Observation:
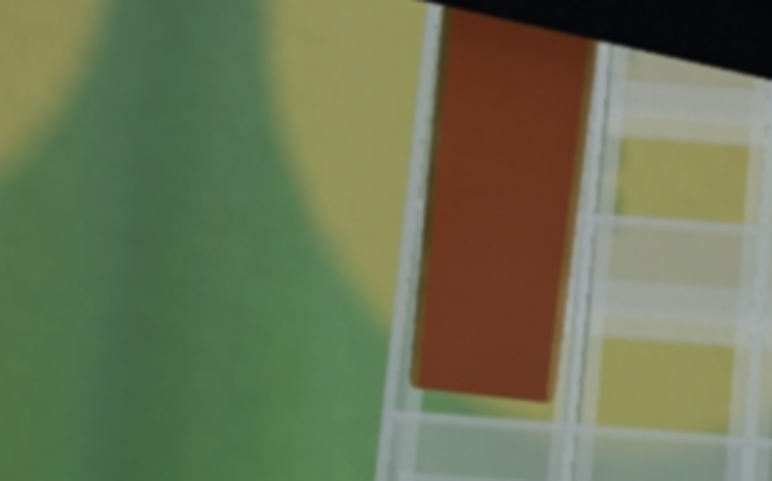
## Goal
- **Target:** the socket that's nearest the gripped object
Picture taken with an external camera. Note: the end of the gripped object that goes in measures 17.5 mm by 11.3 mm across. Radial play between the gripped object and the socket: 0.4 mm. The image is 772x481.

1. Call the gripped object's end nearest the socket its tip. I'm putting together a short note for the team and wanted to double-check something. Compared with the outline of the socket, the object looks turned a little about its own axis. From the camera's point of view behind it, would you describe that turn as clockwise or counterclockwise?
Clockwise
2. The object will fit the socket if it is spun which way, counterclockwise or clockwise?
counterclockwise
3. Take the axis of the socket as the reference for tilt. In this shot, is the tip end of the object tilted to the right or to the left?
It's tilted to the left.
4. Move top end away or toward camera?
toward
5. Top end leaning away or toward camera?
away
